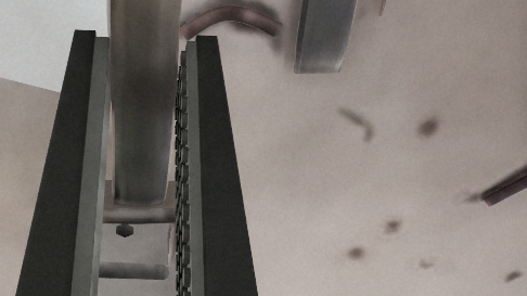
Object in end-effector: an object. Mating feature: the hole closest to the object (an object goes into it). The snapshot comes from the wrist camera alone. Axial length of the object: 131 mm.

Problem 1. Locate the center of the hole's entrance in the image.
(122, 270)
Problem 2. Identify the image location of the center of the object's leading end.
(132, 264)
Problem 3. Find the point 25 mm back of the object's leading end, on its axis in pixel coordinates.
(133, 213)
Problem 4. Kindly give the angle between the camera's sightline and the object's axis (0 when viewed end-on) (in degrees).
36.1
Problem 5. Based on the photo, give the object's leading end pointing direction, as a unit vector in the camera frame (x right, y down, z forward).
[-0.03, 0.72, 0.69]
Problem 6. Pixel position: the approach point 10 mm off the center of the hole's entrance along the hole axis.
(124, 249)
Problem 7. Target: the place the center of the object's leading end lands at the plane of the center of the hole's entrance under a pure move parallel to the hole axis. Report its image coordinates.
(131, 270)
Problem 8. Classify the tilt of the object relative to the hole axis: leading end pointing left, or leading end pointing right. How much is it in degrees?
1.2 degrees right
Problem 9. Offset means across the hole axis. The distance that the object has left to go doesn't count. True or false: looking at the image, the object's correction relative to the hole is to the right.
False
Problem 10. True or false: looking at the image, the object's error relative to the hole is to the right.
True
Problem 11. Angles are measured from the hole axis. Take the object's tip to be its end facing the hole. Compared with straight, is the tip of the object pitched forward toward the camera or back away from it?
The tip is pitched back away from the camera.
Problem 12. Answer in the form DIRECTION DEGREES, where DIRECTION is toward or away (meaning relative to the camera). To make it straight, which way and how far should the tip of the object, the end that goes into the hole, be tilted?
toward 5.8
